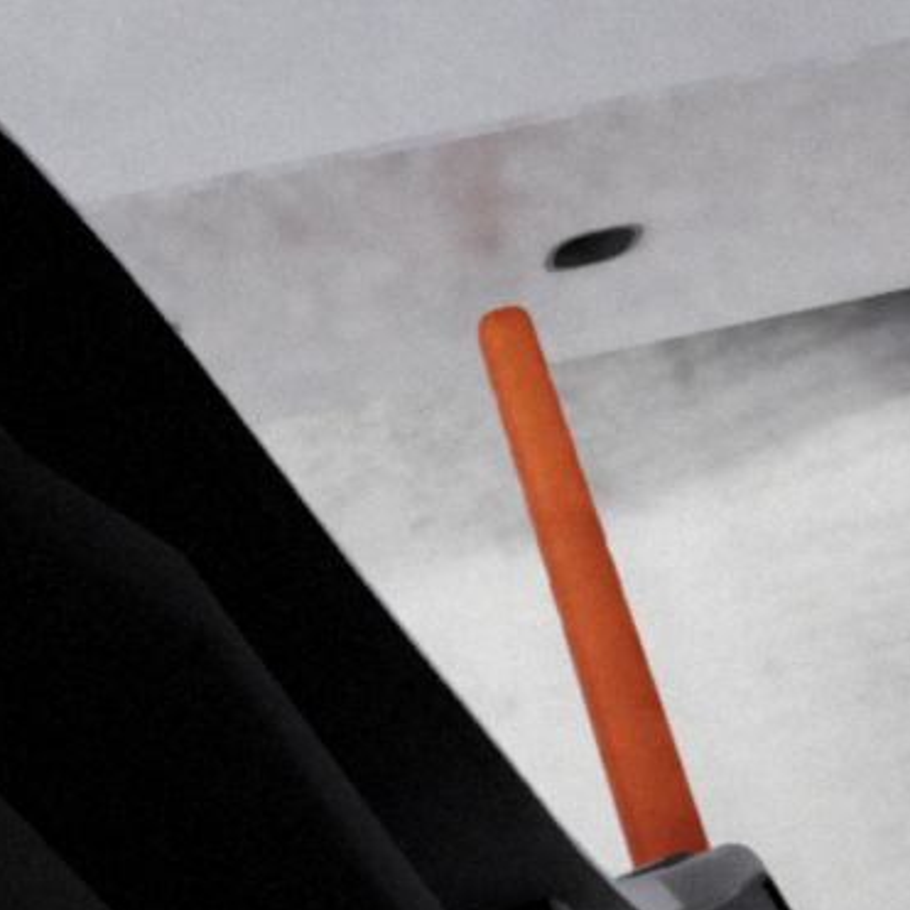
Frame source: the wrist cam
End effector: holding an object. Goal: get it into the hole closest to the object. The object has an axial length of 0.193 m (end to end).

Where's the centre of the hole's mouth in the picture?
(593, 248)

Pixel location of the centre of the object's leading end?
(500, 316)

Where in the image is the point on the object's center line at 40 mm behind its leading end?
(638, 753)

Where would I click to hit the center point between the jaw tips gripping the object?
(623, 842)

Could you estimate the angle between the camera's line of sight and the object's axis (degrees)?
65.0°

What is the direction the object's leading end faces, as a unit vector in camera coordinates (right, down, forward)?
[-0.25, -0.92, 0.29]

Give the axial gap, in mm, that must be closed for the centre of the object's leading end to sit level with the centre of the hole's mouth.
4 mm

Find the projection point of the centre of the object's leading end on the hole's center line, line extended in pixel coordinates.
(606, 295)

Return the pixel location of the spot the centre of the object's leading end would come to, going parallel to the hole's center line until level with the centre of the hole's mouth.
(487, 269)

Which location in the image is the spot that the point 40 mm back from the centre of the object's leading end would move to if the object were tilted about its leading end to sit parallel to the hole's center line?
(616, 766)

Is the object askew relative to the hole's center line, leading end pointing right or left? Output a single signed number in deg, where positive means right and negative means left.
-3.0

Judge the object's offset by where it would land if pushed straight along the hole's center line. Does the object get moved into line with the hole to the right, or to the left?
right

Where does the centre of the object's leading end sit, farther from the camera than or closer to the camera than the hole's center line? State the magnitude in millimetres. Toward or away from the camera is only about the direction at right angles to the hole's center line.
closer, 2 mm

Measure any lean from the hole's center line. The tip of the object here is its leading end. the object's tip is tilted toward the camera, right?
no

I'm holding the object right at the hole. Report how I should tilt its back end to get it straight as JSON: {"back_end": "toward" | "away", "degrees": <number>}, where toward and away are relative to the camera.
{"back_end": "away", "degrees": 6.9}
